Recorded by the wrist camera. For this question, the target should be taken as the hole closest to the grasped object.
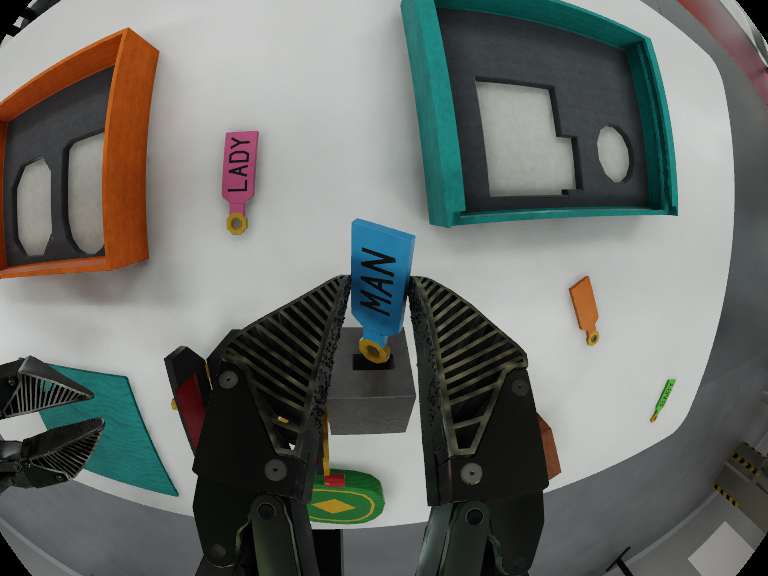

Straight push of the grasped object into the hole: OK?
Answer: Not yet. Roll the grasped object 33° counterclockwise, as seen from its tail end. Then push it straight in.
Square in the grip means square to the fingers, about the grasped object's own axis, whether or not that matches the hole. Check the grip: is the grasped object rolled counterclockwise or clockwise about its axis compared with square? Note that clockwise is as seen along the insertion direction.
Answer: Clockwise
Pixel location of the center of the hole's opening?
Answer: [372, 361]
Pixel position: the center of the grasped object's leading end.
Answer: [373, 358]
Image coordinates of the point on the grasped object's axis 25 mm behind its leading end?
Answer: [376, 320]
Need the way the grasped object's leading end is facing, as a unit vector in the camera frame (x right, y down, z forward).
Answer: [-0.06, 0.78, 0.63]
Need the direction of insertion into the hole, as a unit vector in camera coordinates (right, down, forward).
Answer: [-0.07, 0.77, 0.63]
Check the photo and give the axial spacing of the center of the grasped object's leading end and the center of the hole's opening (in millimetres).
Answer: 1.5
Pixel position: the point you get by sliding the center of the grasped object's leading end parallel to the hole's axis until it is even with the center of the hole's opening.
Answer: [373, 360]
